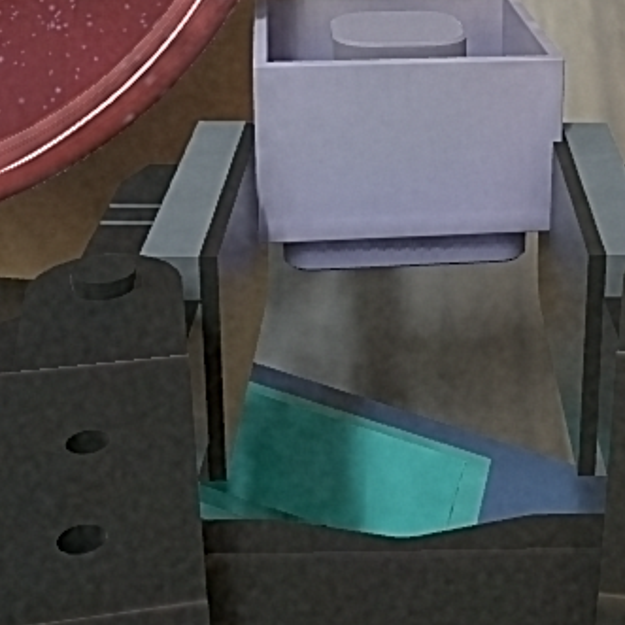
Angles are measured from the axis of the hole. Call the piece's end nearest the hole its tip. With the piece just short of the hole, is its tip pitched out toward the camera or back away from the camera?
Back away from the camera

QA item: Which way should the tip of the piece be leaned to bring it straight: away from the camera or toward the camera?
The tip should be leaned 9° toward the camera.

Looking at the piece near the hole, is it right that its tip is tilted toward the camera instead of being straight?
No

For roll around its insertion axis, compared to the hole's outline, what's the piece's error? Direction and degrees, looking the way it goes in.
Counterclockwise 16°

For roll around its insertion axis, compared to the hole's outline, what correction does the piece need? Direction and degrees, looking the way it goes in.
Clockwise 16°

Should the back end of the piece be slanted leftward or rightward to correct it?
It should be slanted rightward.

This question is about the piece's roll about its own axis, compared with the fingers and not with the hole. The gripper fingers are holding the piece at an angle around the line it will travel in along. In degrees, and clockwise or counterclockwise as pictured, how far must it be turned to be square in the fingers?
6 degrees, clockwise

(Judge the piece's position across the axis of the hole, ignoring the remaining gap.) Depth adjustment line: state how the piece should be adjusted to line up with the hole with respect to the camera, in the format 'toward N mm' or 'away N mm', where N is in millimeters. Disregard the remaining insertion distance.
toward 2.2 mm
